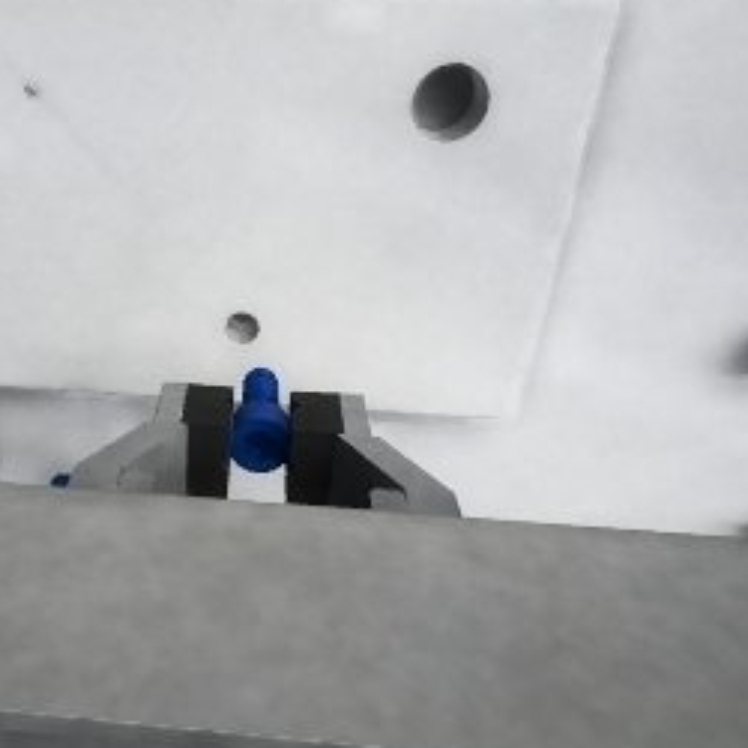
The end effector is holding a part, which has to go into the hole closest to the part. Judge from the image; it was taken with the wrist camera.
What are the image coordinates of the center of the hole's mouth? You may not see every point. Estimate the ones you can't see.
(241, 328)
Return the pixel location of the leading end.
(261, 383)
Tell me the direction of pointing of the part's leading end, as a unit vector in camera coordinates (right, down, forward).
[0.10, -0.41, 0.91]
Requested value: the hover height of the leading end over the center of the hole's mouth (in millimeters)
29.6
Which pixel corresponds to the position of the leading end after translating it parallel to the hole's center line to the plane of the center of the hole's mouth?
(262, 328)
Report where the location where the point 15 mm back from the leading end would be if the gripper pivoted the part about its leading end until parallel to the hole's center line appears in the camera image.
(260, 417)
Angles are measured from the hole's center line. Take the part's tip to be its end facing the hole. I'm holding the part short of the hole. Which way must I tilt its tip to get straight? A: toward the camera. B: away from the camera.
A
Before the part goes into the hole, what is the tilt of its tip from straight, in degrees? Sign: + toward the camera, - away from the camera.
-3.1°
